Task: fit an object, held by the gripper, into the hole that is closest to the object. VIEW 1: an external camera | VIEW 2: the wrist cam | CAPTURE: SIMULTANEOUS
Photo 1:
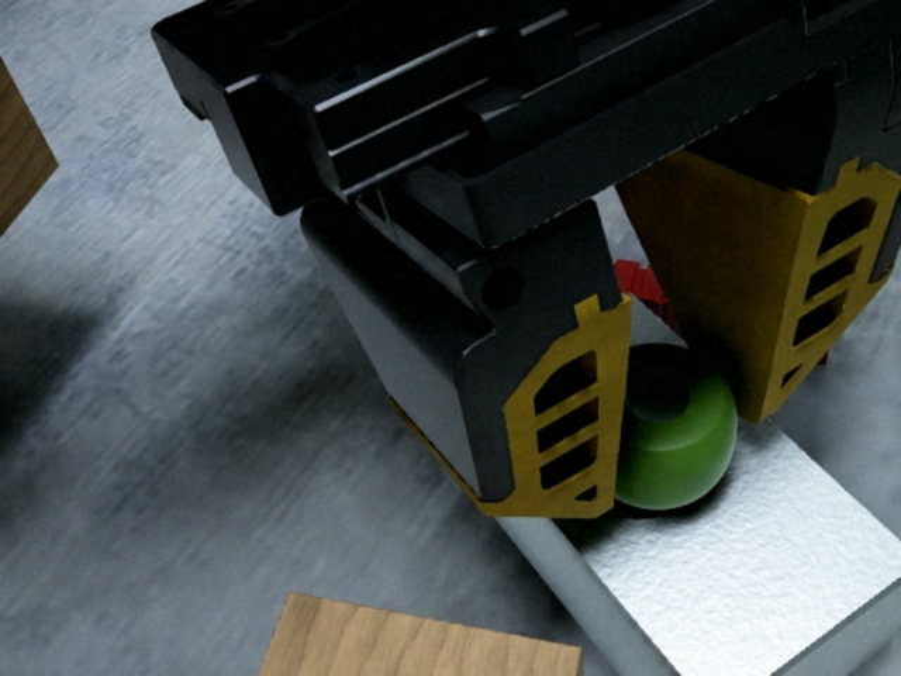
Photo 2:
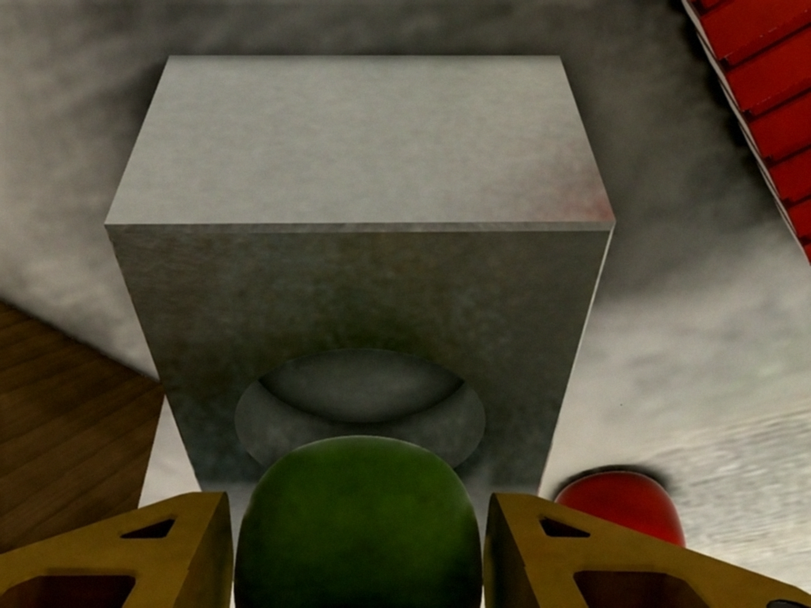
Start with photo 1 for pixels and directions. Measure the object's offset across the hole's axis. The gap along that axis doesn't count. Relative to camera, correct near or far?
Far

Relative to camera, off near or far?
Near

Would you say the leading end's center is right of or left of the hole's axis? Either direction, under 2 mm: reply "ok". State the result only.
Right

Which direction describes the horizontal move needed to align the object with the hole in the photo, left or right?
Left

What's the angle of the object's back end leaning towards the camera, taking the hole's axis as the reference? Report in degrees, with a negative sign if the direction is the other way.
1

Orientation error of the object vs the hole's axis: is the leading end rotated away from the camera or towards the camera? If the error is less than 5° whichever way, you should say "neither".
neither

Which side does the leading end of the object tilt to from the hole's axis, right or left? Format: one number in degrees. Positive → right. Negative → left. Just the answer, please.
-1

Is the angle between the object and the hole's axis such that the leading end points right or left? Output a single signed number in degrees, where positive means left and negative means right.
1
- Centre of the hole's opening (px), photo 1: x=635, y=448
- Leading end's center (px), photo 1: x=654, y=454
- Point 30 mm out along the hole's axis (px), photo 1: x=637, y=354
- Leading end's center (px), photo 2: x=361, y=484
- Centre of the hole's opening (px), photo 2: x=361, y=428
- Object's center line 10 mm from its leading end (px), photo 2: x=359, y=561
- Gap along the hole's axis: 4.8 mm
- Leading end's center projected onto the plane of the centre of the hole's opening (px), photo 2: x=362, y=452
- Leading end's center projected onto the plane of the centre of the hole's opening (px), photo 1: x=653, y=467
